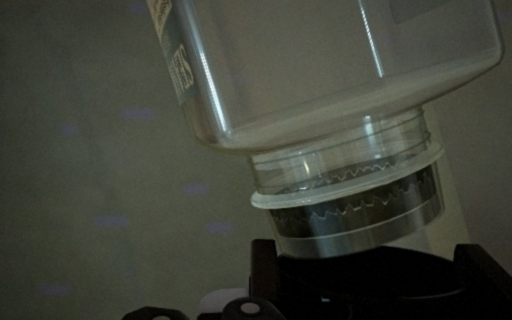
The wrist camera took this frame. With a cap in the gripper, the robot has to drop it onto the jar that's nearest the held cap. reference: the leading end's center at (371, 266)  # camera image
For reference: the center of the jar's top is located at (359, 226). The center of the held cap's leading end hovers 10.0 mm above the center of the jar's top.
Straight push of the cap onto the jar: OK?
No. Tilt the cap's tail end 18.4° right and 3.0° farther from the camera, pivoting on its leading end. Move the cap 7 mm farther from the camera. Then guide it straight on.
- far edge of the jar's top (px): (354, 207)
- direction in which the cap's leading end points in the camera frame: [0.03, -1.00, -0.09]
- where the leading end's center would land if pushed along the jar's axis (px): (361, 232)
